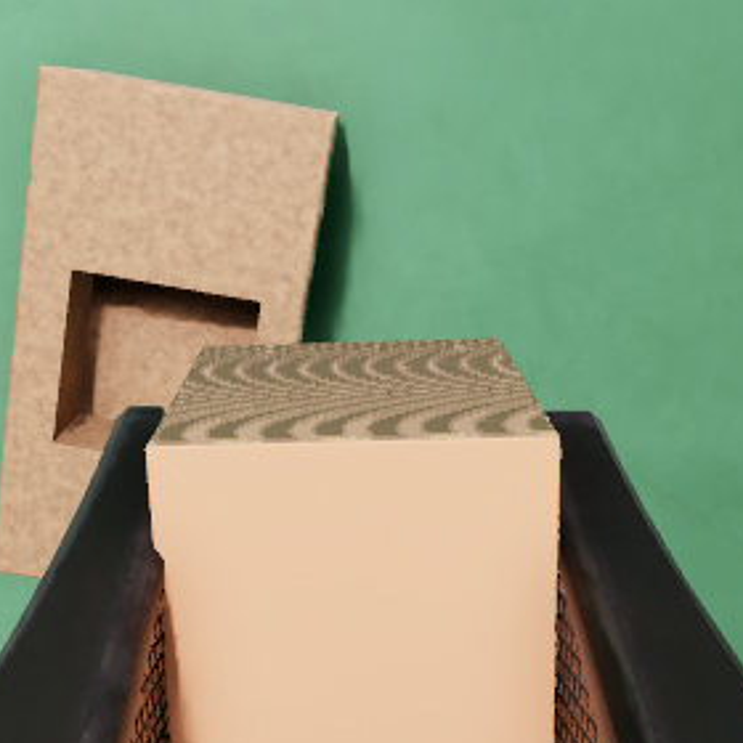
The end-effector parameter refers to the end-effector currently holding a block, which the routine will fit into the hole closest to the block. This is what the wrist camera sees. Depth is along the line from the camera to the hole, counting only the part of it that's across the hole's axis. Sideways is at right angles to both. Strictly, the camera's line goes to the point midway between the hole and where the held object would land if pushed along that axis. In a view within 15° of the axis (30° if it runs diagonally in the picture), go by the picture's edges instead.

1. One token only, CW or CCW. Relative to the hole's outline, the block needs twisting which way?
CW
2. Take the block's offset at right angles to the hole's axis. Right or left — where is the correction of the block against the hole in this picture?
Left
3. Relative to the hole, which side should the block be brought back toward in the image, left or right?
Left
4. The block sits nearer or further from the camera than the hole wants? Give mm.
Nearer, 25 mm.
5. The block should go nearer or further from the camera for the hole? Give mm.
Further, 25 mm.
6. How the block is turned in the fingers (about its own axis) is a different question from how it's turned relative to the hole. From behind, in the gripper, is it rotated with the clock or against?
against
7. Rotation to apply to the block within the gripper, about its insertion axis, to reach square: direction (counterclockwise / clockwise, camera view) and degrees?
clockwise, 2.0°
